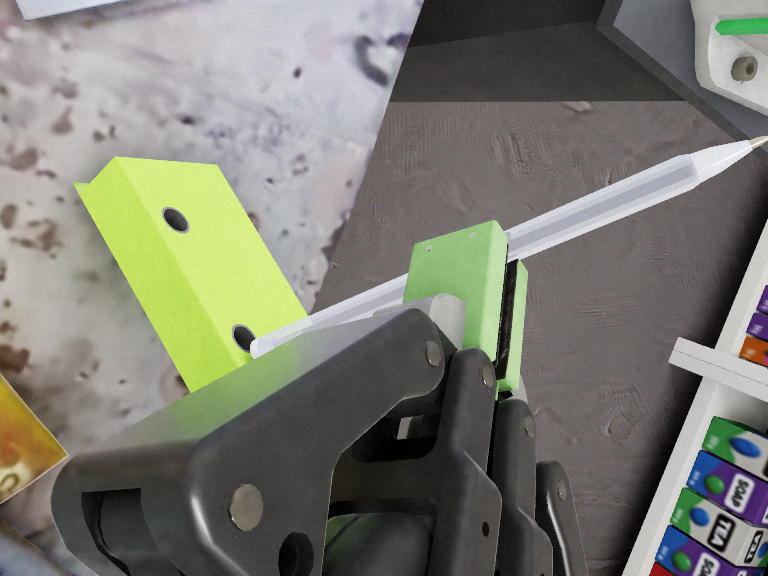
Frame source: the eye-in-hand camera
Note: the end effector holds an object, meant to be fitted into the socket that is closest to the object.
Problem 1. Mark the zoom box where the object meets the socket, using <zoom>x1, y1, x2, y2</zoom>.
<zoom>210, 280, 350, 420</zoom>
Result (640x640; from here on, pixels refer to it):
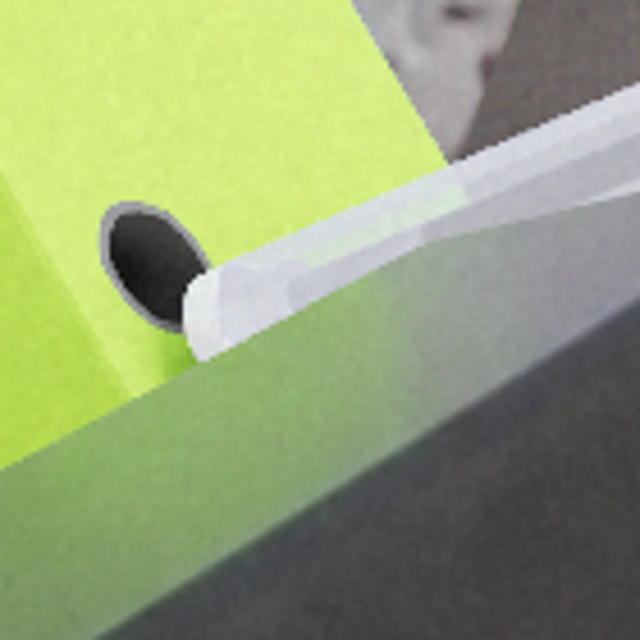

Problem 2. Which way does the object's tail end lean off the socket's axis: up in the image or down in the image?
down

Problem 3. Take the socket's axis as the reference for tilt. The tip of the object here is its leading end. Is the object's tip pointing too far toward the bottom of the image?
No

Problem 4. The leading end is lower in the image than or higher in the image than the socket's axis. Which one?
lower

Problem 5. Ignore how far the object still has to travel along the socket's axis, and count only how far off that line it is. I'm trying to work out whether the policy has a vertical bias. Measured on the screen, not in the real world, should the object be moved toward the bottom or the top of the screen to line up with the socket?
Top

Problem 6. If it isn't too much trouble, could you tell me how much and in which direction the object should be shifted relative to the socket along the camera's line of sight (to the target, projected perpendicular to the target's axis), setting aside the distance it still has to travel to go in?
3.7 mm away from the camera

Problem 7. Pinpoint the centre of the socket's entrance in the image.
(159, 267)

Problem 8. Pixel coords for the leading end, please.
(217, 332)

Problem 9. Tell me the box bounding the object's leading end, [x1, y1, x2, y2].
[175, 275, 258, 390]

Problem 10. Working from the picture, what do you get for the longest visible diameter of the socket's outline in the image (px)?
133

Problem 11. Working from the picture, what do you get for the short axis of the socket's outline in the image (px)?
79

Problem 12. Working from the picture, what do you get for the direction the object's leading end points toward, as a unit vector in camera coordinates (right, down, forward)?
[-0.84, 0.36, 0.42]

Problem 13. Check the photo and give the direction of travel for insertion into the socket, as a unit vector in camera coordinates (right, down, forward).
[-0.74, 0.53, 0.41]

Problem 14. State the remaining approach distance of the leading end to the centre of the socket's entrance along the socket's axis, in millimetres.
3.2 mm

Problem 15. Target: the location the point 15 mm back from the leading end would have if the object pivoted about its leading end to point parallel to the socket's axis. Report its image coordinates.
(375, 216)

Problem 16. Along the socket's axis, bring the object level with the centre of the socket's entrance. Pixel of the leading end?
(184, 356)
